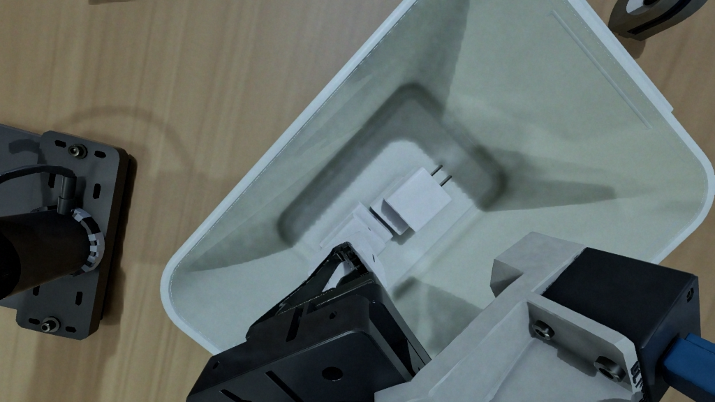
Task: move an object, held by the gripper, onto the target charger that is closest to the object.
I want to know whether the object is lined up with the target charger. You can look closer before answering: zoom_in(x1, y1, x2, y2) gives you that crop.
zoom_in(280, 150, 430, 300)
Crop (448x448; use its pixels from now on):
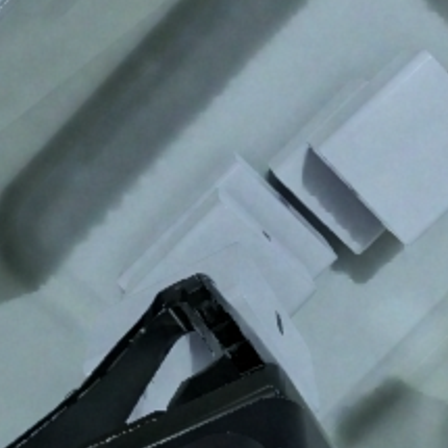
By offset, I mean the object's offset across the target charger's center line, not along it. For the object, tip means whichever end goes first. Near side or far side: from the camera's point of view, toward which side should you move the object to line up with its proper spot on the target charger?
Near side
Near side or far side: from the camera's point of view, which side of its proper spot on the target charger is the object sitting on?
Far side
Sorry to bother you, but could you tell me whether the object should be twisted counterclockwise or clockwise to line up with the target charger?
Counterclockwise
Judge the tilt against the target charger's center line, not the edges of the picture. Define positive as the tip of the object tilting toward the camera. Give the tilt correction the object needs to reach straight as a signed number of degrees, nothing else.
-14
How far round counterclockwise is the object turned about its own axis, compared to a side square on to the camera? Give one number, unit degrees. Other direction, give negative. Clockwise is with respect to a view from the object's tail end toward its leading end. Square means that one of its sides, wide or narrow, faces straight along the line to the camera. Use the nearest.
32
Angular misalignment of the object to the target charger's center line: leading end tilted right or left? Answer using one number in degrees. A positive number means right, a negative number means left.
2
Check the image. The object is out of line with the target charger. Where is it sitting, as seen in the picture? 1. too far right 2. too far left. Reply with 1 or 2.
2
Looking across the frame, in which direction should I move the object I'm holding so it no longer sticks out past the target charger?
To the right.
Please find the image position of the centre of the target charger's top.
x=219, y=299
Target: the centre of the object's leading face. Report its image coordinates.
x=205, y=329
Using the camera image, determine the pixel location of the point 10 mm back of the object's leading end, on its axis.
x=204, y=352
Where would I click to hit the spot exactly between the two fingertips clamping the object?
x=229, y=353
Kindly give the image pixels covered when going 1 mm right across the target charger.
3.5
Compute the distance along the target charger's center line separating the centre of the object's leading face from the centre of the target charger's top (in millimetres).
19.9
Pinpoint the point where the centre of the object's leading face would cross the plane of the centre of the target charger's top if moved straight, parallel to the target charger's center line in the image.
x=205, y=304
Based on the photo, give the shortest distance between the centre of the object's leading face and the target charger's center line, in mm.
4.5
